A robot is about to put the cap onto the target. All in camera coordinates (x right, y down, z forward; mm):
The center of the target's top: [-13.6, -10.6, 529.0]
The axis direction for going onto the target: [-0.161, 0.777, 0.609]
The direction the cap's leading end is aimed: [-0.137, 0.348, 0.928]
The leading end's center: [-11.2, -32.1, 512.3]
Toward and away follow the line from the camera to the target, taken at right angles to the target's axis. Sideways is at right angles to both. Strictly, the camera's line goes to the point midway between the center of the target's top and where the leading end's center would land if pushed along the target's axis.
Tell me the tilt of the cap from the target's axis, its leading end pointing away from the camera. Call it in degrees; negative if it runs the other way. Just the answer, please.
31

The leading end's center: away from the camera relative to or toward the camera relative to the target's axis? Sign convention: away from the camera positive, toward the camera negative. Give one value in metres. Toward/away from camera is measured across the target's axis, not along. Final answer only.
0.0000

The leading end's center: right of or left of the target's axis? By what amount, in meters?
Left, 0.0020 m
